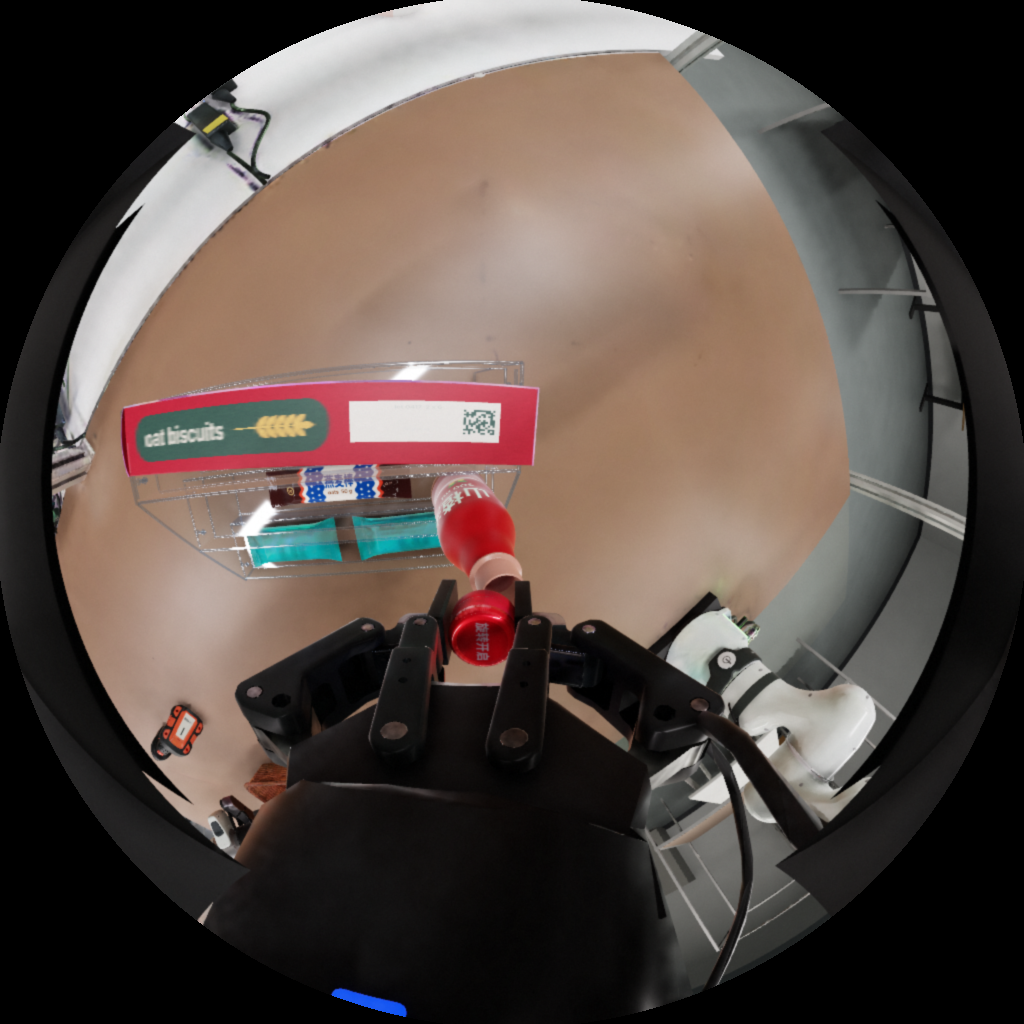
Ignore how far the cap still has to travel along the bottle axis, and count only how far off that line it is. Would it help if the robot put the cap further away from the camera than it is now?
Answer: Yes
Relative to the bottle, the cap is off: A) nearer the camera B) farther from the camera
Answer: A
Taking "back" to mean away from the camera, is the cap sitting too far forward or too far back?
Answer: too far forward
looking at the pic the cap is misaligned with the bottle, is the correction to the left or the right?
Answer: to the right
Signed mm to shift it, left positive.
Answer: -12.3 mm
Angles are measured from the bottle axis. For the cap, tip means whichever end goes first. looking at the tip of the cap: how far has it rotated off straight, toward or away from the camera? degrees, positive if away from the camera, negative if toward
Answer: +11°
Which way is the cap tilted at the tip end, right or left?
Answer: Right
